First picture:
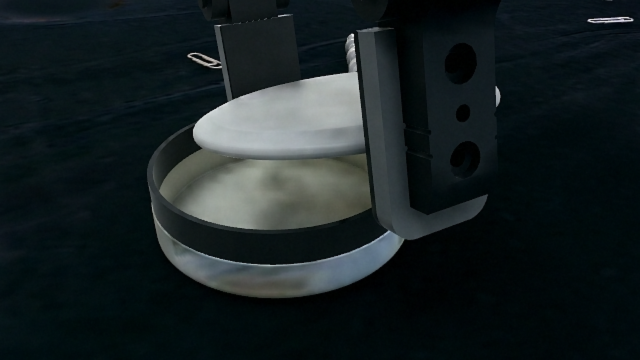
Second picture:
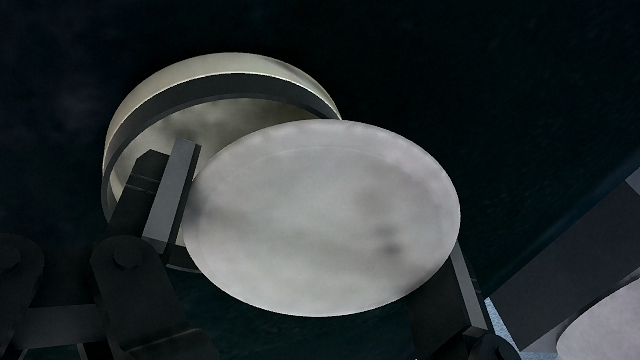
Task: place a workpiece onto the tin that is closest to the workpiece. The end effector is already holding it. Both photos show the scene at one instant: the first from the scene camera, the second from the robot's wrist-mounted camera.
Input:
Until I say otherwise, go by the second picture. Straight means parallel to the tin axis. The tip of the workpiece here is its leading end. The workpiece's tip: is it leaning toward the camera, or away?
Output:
away
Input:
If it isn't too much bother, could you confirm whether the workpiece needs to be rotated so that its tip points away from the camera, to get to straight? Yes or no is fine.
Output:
No
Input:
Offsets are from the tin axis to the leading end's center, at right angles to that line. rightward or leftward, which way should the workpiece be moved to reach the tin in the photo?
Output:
leftward
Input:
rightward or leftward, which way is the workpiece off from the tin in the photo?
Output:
rightward
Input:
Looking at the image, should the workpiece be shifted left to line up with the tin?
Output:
Yes
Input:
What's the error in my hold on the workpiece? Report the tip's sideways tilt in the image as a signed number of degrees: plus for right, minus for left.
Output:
12°
